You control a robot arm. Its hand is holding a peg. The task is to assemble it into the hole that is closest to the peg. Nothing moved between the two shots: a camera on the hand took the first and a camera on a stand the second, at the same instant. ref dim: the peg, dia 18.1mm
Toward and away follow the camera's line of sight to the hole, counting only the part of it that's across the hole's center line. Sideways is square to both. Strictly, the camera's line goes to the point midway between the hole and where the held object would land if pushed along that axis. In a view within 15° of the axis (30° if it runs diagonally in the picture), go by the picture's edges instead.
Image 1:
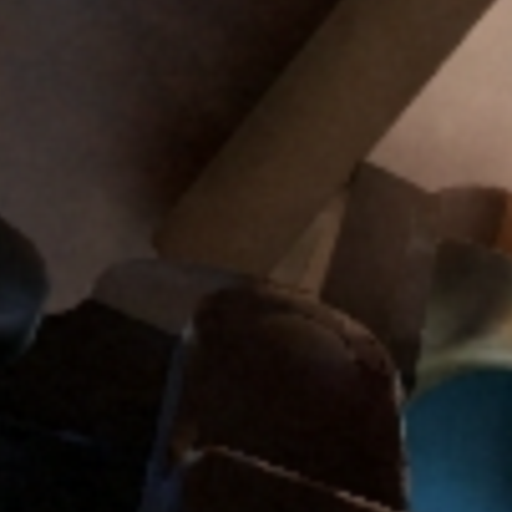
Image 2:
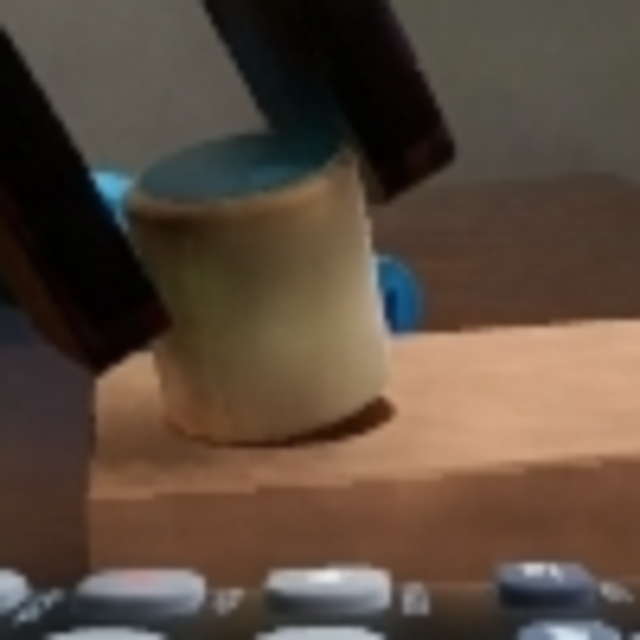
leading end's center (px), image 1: [440, 324]
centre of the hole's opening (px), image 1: [453, 280]
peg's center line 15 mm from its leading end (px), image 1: [465, 430]
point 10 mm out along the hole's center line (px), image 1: [495, 341]
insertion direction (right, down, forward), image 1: [-0.36, -0.47, 0.81]
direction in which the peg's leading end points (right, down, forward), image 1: [-0.16, -0.50, 0.85]
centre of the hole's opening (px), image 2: [278, 414]
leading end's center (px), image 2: [280, 392]
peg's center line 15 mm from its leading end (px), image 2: [244, 214]
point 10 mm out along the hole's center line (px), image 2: [272, 292]
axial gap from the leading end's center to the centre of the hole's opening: 2.7 mm
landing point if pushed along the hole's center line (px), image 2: [281, 425]
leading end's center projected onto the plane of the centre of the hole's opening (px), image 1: [430, 308]
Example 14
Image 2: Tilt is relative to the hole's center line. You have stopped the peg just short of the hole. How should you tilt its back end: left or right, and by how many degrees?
Right, 8°
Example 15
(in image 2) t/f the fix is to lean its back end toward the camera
false
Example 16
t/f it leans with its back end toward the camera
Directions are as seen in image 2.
true
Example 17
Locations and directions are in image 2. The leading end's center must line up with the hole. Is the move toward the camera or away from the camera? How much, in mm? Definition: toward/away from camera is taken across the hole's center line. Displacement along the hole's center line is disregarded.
away, 3.3 mm
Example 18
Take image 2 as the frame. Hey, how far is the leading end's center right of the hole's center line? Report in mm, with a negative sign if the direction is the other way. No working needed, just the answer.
0.2
